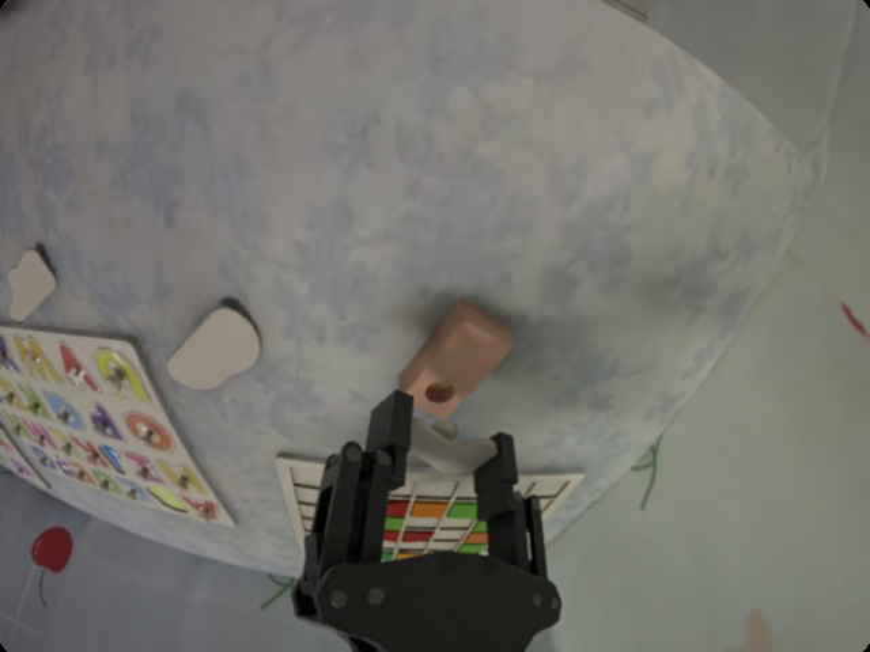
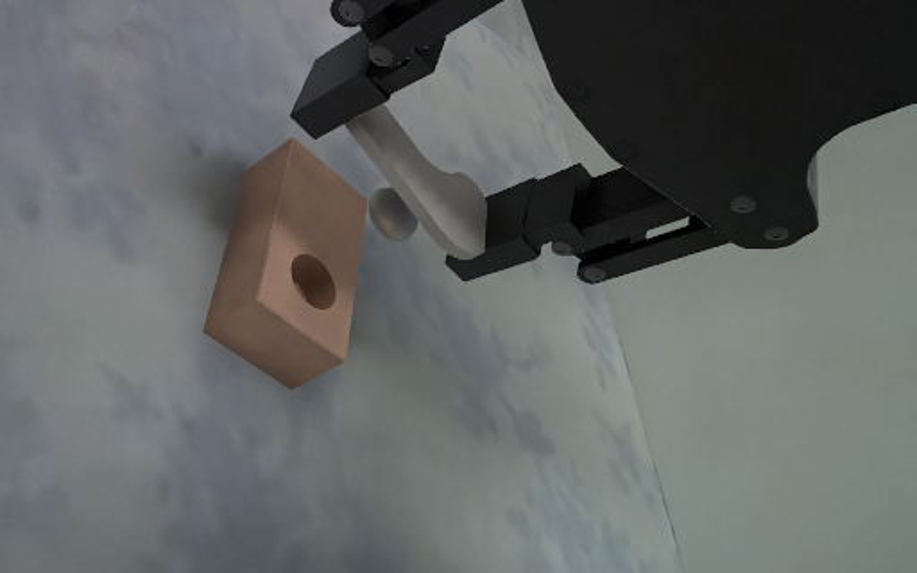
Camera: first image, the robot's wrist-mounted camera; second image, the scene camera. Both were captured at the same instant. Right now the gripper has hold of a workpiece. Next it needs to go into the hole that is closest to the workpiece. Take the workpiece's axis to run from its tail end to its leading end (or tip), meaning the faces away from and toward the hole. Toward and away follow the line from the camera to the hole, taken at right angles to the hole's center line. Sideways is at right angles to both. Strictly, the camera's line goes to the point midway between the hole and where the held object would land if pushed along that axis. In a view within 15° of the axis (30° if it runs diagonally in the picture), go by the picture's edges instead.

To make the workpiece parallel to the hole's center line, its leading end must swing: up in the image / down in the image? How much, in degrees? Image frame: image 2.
Down, 0.5°
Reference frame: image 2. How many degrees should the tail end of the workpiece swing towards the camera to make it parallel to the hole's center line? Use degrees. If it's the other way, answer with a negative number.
0.3
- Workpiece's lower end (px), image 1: (442, 425)
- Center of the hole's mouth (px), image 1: (440, 392)
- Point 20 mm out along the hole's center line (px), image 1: (443, 425)
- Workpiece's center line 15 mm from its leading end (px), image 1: (445, 455)
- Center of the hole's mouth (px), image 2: (313, 281)
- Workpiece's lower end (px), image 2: (380, 222)
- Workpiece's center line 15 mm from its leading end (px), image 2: (433, 190)
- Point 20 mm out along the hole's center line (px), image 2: (377, 243)
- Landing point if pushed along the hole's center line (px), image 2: (307, 266)
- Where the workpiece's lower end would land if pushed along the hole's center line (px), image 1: (438, 387)
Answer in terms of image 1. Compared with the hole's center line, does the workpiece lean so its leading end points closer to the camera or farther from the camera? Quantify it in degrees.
Closer, 0.4°
